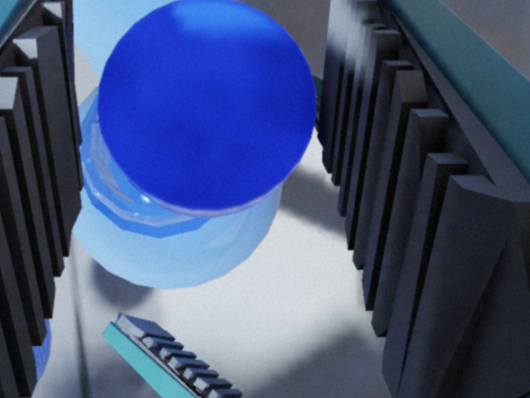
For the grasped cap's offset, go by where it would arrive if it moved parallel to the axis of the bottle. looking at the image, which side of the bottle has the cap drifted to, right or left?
right

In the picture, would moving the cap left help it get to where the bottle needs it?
Yes

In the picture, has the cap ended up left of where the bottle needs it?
No

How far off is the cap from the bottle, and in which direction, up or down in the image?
2 mm up

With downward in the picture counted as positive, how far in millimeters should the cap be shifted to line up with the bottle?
+2 mm
